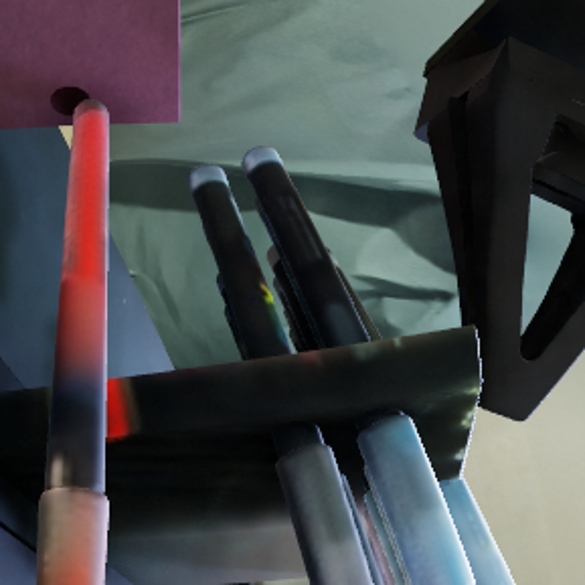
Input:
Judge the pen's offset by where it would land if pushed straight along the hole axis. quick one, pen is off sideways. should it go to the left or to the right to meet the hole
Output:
to the left
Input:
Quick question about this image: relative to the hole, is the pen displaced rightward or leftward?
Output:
It's displaced rightward.
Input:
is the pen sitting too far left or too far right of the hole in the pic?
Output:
too far right
